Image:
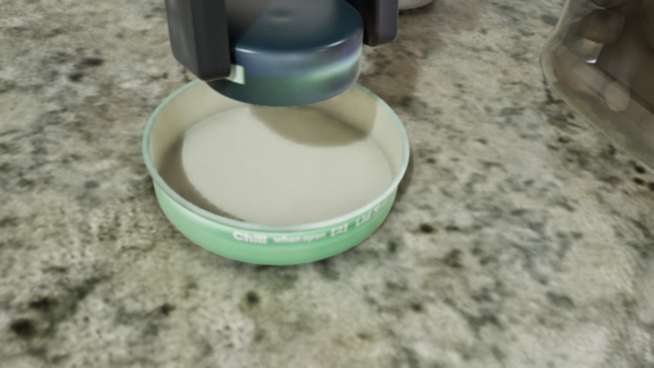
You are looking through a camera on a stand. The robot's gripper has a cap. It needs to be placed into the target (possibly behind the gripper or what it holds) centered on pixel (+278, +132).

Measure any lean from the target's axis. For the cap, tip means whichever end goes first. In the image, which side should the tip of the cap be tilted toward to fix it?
Left

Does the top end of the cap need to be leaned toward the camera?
Yes
